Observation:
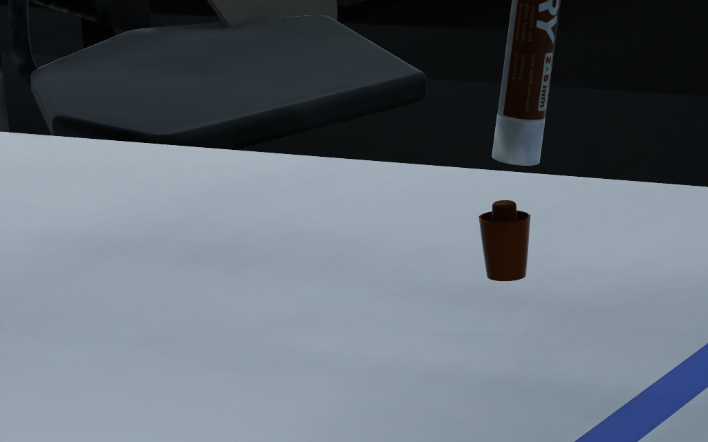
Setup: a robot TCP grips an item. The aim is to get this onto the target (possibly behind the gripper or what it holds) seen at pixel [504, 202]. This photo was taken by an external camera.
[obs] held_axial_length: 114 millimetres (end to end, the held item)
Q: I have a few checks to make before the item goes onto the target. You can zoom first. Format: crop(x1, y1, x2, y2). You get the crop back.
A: crop(460, 40, 630, 210)
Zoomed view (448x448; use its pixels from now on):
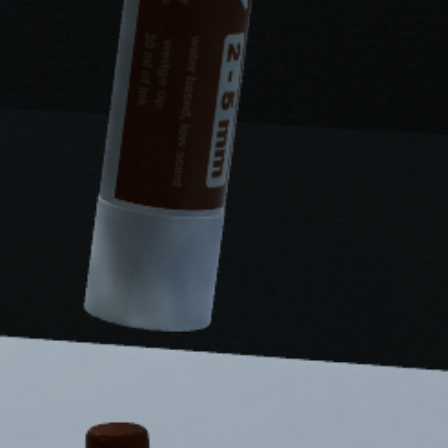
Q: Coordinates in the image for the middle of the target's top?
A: [116, 428]
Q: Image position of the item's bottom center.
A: [146, 316]
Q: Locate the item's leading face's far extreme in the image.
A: [146, 302]
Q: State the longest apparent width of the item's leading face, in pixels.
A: 127 px
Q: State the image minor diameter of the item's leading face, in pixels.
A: 27 px
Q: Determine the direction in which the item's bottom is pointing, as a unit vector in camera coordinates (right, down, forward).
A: [-0.11, 0.96, 0.24]
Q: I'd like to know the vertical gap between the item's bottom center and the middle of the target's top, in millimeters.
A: 15.6 mm
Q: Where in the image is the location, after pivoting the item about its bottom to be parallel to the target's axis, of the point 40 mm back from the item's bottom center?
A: [138, 34]
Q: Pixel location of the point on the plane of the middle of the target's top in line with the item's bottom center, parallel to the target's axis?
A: [150, 424]
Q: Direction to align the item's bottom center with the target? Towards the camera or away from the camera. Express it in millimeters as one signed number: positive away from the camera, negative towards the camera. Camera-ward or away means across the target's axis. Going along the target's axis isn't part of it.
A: -1.7
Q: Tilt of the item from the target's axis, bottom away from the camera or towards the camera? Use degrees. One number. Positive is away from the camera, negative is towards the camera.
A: -0.5
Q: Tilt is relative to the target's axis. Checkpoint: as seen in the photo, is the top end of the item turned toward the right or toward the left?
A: right
